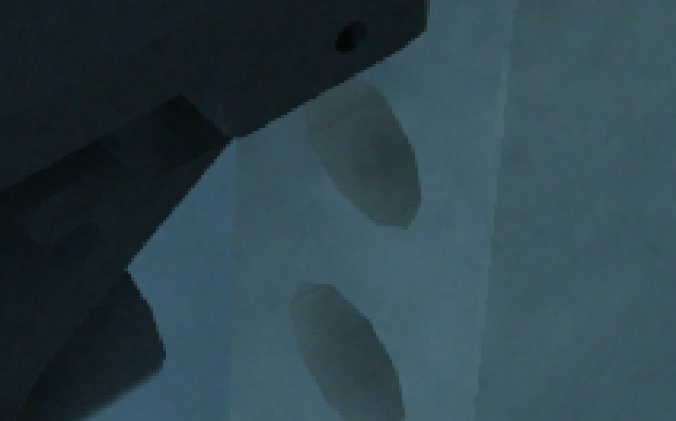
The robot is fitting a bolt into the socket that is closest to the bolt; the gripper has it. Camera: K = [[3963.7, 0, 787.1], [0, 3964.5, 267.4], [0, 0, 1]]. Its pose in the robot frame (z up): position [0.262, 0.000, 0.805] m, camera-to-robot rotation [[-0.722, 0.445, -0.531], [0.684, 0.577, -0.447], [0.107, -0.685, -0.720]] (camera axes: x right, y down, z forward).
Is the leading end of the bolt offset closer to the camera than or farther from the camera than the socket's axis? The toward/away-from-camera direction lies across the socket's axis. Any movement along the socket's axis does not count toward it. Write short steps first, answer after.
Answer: Leading end at (109, 299), socket at (360, 143)
Gap along the axis ≈ 31.2 mm
Pushed straight in, it lands at (387, 145)
Its miss has a component of 23.2 px closer to the camera
Scale that way ≈ 5.12 px/mm
Offset = 23.2 / 5.12 = 4.5 mm
Answer: Closer

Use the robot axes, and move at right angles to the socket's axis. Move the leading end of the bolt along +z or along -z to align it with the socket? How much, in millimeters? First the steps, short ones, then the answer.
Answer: Move down in the image ≈ -1.4 mm, along [0.00, 0.80, -0.60]
Move farther from the camera ≈ 4.5 mm, along [0.00, -0.60, -0.80]
z: -1.4 × -0.6 + 4.5 × -0.8 = -2.8 mm
Answer: -z, 2.8 mm

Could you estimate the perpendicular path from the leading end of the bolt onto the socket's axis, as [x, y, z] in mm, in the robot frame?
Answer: [0.0, -3.8, -2.8]

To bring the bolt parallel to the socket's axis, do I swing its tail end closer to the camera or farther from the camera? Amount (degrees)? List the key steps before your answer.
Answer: Leading end at (109, 299)
10 mm back along its center line: (14, 357)
If it were straight, that would be at (14, 351)
The difference has a component of 2.8 px farther from the camera
At about 4.43 px/mm, that's 2.8 / 4.43 = 0.6 mm
Its tail end leans asin(0.6 / 10) = 3° that way, so its leading end points closer to the camera
Answer: Closer, 3 degrees

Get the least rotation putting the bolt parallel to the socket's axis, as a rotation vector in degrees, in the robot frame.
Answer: [0, -5, 0]

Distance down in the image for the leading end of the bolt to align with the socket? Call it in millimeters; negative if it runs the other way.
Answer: -1.4

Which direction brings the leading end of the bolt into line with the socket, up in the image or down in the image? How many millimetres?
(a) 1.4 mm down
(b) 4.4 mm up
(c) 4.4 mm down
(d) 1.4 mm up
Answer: d
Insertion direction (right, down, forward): [0.72, -0.44, 0.53]
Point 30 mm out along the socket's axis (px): (94, 289)
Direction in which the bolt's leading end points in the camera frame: [0.73, -0.50, 0.47]
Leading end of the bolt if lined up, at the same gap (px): (83, 295)
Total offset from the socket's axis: 4.7 mm
